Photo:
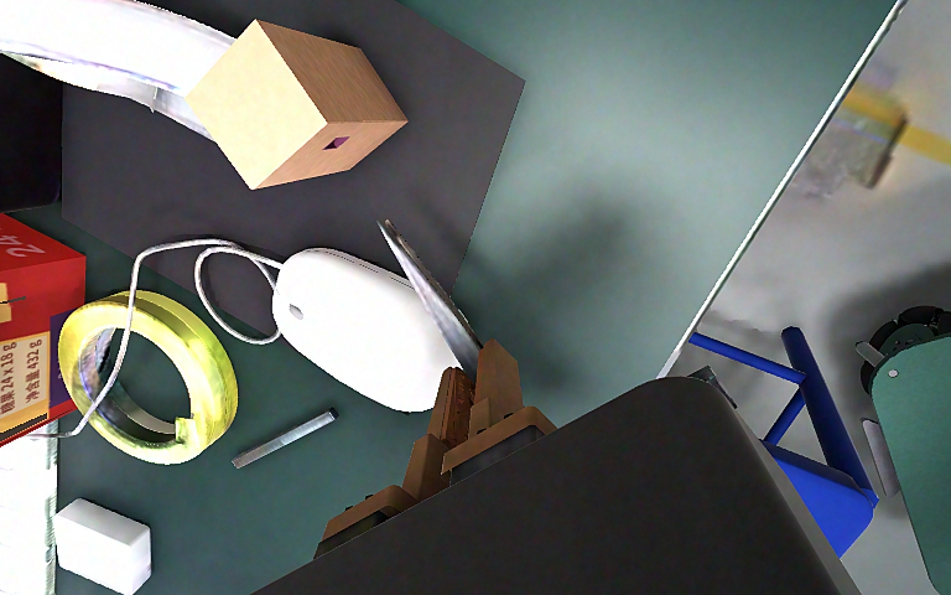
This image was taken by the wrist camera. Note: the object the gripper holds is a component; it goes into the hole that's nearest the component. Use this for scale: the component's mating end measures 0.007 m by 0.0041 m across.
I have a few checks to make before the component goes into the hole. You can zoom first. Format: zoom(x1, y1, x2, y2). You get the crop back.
zoom(260, 110, 450, 300)
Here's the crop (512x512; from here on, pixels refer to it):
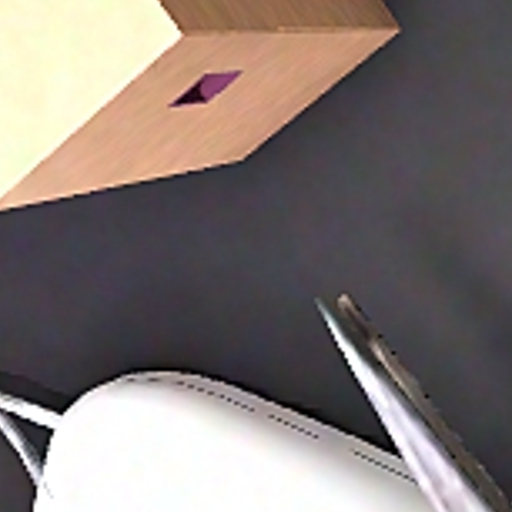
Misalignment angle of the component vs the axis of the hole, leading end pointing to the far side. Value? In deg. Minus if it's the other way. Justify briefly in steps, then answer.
If it were straight, the component would be seen about 86° from end-on
It's seen about 73° from end-on
Its tail end leans 86 - 73 = 13° to the near side, so its leading end points to the far side
Answer: 13
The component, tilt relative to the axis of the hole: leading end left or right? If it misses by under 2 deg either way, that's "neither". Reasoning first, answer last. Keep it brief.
Leading end at (332, 296)
30 mm back along its center line: (452, 477)
If it were straight, that would be at (457, 476)
The difference has a component of 4.3 px left
At about 7.26 px/mm, that's 4.3 / 7.26 = 0.6 mm
Its tail end leans asin(0.6 / 30) = 1° that way, so its leading end points right
Answer: neither
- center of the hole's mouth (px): (206, 88)
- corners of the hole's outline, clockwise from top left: (172, 105), (205, 76), (239, 73), (207, 101)
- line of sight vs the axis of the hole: 76 deg
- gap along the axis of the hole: 32.3 mm
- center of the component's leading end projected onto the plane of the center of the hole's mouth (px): (190, 93)
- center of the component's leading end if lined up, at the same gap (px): (345, 289)
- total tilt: 12 deg
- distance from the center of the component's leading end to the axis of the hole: 3.5 mm
